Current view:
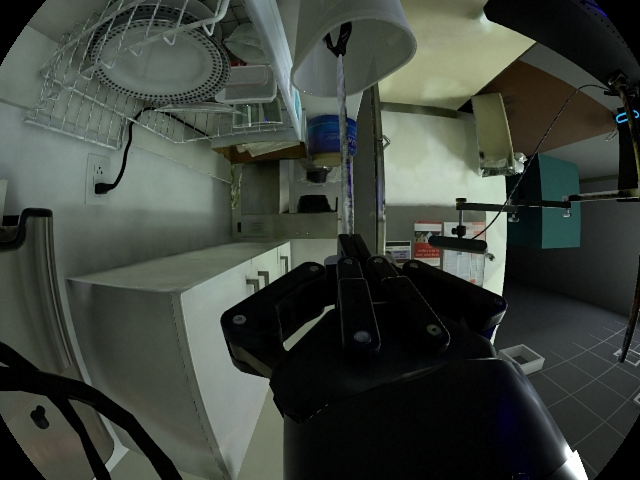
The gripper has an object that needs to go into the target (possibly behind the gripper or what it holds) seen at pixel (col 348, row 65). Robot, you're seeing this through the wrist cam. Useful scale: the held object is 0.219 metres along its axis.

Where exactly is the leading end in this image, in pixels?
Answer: (339, 55)
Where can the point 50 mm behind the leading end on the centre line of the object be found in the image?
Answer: (342, 88)
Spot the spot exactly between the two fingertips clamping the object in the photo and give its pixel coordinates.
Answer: (348, 246)
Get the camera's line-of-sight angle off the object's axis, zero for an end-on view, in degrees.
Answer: 39°
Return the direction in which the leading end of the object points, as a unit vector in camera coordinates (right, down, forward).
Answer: [0.00, -0.99, 0.16]
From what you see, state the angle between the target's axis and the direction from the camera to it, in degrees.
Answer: 54°
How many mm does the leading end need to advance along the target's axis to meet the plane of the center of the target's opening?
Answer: 0.8 mm
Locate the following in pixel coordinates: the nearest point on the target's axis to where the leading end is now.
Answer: (348, 65)
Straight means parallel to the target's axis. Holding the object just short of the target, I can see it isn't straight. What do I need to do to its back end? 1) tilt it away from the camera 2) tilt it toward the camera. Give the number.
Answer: 1
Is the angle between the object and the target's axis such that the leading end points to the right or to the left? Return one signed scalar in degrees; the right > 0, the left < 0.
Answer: -1
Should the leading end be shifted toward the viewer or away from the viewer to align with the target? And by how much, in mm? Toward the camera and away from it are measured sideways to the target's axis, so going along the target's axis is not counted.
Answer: Away, 20.3 mm
